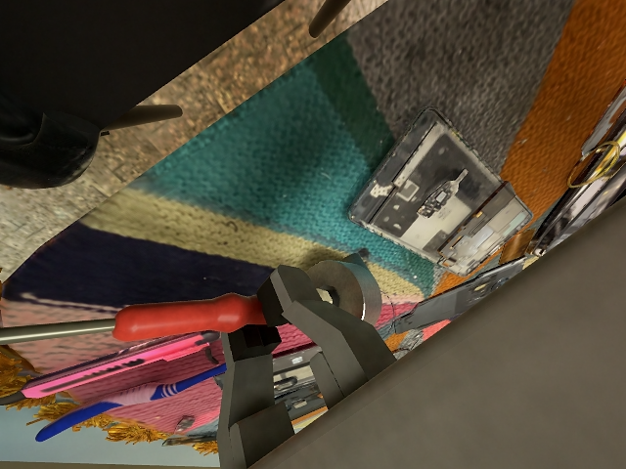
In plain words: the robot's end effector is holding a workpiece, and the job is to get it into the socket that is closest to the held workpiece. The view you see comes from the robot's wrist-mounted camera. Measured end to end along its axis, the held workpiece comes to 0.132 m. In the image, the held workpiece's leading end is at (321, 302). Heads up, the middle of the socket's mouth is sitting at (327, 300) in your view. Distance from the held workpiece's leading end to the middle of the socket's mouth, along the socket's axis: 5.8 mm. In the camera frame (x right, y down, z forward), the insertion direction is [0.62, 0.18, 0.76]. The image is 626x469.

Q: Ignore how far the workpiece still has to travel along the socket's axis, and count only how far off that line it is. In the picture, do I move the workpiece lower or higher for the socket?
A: Move it higher in the picture.
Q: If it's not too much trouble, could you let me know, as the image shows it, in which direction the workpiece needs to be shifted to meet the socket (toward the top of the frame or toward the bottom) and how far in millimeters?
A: Toward the top of the frame, 1.0 mm
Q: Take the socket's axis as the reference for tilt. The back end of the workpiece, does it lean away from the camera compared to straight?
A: No
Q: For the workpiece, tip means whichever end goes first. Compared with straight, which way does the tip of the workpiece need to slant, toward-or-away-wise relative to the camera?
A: Toward the camera
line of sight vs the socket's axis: 35°
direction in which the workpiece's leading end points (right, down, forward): [0.58, 0.20, 0.79]
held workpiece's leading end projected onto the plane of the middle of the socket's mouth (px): (327, 301)
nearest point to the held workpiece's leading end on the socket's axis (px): (321, 300)
